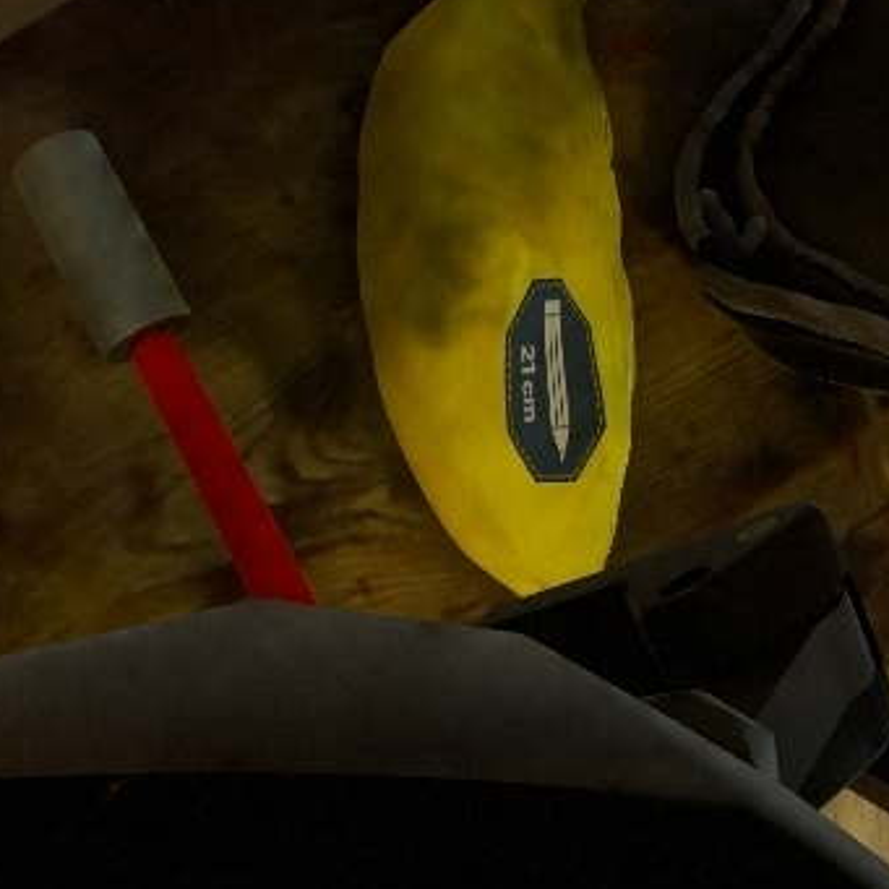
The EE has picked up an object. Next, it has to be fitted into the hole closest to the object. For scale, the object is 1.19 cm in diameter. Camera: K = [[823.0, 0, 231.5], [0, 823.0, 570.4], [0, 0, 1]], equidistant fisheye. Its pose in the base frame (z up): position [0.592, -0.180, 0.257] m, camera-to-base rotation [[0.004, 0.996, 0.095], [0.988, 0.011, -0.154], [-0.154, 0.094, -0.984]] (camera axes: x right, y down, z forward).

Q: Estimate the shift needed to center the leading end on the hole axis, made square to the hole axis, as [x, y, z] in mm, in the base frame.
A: [0.4, -0.8, -4.5]
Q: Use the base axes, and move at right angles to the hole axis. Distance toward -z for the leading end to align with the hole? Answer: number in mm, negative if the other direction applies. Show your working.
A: Move to the right ≈ -0.2 mm, along [-0.45, 0.88, -0.14]
Move away from the viewer ≈ 4.6 mm, along [0.06, -0.13, -0.99]
z: -0.2 × -0.14 + 4.6 × -0.99 = -4.5 mm
Answer: 4.5
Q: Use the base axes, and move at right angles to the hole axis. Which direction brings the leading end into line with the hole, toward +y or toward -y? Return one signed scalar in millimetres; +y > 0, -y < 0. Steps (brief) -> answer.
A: Move to the right ≈ -0.2 mm, along [-0.45, 0.88, -0.14]
Move away from the viewer ≈ 4.6 mm, along [0.06, -0.13, -0.99]
y: -0.2 × 0.88 + 4.6 × -0.13 = -0.8 mm
Answer: -0.8
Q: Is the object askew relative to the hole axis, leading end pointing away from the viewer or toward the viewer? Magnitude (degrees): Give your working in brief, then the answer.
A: If it were straight, the object would be seen about 74° from end-on
It's seen about 53° from end-on
Its back end leans 74 - 53 = 21° toward the viewer, so its leading end points away from the viewer
Answer: 21° away
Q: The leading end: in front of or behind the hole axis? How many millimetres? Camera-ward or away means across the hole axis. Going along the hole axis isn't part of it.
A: Can't tell exactly from this view: probably between 12.0 mm in front and 2.0 mm in front. A closer look or another angle would help.
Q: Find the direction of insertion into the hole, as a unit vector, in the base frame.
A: [-0.89, -0.46, 0.00]
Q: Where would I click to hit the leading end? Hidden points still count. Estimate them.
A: (151, 343)
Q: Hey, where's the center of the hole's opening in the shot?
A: (148, 339)
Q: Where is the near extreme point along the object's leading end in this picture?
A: (145, 331)
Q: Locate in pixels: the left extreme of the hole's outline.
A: (124, 352)
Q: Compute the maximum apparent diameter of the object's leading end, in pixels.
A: 45
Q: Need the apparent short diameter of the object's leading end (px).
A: 26
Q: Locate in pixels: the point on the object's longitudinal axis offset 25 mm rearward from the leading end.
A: (191, 419)
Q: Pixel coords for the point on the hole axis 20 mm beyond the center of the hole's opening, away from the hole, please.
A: (183, 407)
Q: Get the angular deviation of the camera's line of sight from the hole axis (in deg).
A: 74
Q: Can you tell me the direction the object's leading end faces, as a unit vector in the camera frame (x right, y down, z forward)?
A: [-0.42, -0.84, 0.34]
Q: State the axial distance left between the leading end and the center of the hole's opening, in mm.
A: 2.4
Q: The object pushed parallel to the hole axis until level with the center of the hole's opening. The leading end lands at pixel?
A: (147, 335)
